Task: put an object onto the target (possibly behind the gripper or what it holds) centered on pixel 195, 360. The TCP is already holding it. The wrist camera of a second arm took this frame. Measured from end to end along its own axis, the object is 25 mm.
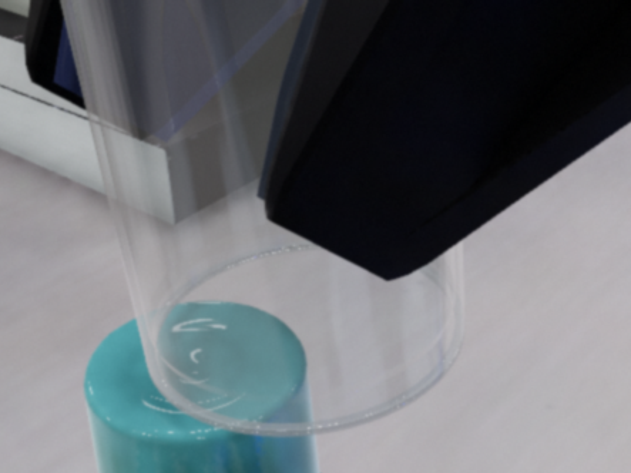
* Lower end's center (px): (304, 327)
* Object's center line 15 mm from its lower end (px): (275, 105)
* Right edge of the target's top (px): (308, 351)
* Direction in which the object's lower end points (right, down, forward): [0.08, 0.80, 0.60]
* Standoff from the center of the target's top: 0.0018 m
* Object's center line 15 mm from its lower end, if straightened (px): (298, 106)
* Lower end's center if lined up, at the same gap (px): (192, 338)
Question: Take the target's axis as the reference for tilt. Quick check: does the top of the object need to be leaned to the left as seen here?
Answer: No.
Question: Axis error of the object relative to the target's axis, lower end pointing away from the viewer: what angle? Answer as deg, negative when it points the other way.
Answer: -1
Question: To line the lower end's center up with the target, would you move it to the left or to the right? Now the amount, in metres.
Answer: 0.0072 m left
